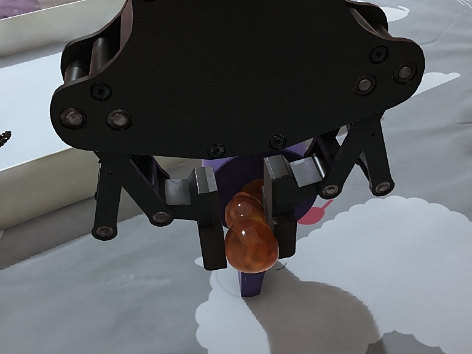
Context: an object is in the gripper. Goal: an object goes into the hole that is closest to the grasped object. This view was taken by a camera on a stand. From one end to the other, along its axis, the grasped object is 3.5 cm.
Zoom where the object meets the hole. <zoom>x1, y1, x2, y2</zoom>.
<zoom>150, 150, 320, 320</zoom>
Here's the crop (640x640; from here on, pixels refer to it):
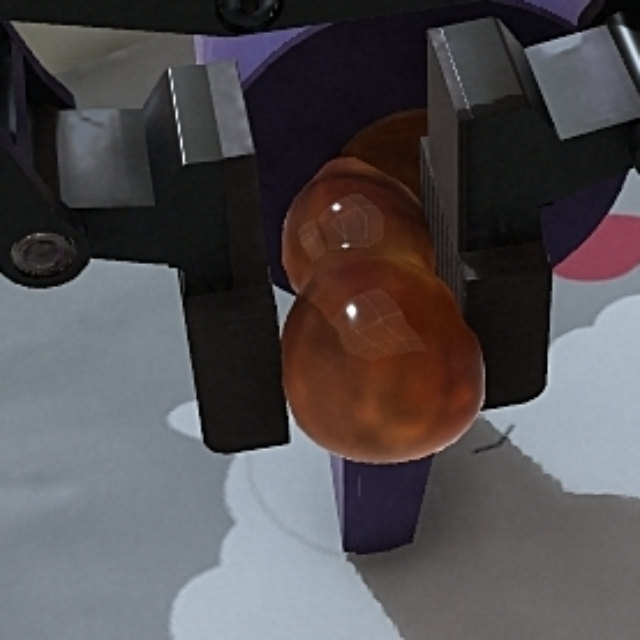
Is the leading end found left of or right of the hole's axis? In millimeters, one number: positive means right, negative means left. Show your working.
Leading end at (343, 167), hole at (423, 169)
Gap along the axis ≈ 0.0 mm
Pushed straight in, it lands at (343, 167)
Its miss has a component of 78.2 px left
Scale that way ≈ 10.02 px/mm
Offset = 78.2 / 10.02 = 7.8 mm
Answer: -7.8
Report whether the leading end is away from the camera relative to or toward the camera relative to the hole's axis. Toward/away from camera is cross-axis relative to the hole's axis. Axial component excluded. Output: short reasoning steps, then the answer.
Leading end at (343, 167), hole at (423, 169)
Gap along the axis ≈ 0.0 mm
Pushed straight in, it lands at (343, 167)
Its miss has a component of 18.6 px toward the camera
Scale that way ≈ 7.38 px/mm
Offset = 18.6 / 7.38 = 2.5 mm
Answer: Toward
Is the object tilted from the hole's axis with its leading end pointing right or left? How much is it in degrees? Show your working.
Leading end at (343, 167)
30 mm back along its center line: (387, 390)
If it were straight, that would be at (384, 397)
The difference has a component of 4.5 px right
At about 11.59 px/mm, that's 4.5 / 11.59 = 0.4 mm
Its back end leans asin(0.4 / 30) = 1° that way, so its leading end points left
Answer: Left, 1°
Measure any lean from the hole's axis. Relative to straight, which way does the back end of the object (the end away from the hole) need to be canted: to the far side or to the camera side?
Far side
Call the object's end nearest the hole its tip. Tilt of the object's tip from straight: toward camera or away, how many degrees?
Away, 2°
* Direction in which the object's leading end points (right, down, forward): [-0.12, -0.61, 0.78]
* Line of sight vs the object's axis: 41°
